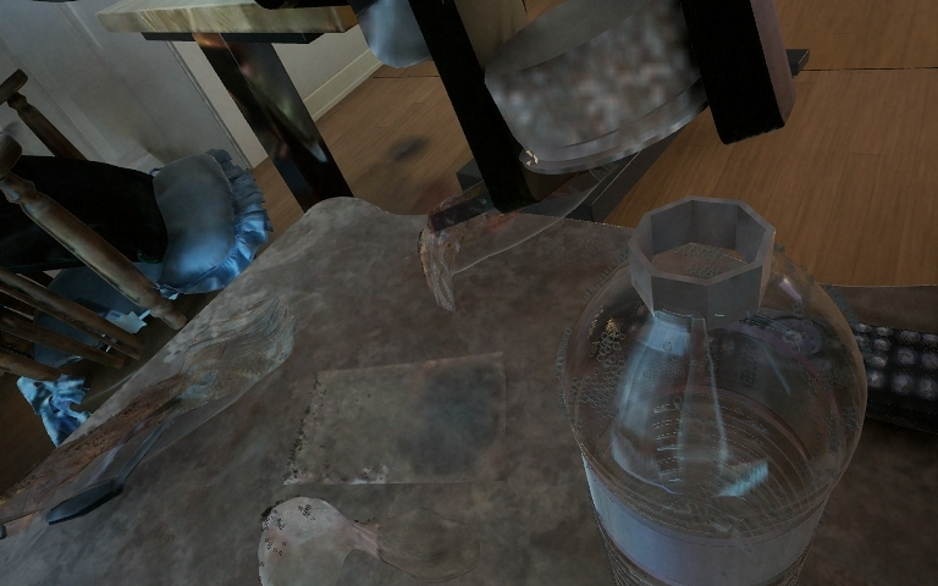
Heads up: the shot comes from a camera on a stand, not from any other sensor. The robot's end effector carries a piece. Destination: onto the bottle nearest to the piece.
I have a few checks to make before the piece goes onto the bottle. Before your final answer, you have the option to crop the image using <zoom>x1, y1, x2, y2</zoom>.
<zoom>340, 0, 900, 560</zoom>
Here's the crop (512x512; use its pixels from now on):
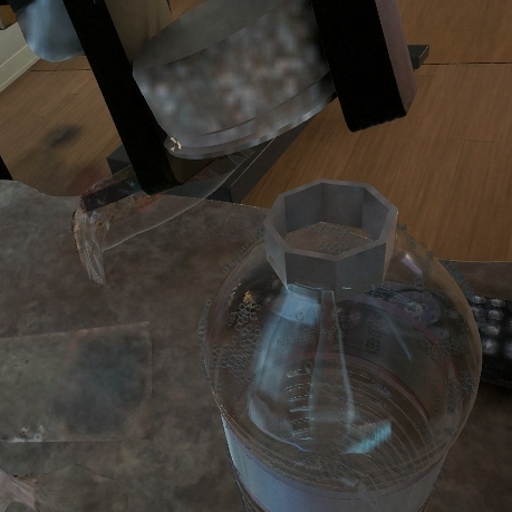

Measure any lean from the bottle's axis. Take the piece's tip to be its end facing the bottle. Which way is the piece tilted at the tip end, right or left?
Right

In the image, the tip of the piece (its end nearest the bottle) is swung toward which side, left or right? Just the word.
right

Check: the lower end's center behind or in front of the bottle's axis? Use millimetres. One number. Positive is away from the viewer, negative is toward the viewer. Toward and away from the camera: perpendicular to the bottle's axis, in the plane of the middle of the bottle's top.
-6.8

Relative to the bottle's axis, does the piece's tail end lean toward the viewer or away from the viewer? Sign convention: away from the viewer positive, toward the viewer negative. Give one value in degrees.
5

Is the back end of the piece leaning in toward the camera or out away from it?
away
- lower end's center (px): (252, 102)
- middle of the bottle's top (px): (327, 216)
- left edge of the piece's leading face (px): (166, 137)
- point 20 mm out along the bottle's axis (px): (327, 128)
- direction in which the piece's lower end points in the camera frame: [0.48, 0.72, 0.51]
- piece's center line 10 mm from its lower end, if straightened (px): (245, 39)
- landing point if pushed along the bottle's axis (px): (268, 243)
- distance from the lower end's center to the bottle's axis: 13.2 mm
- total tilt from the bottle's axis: 15°
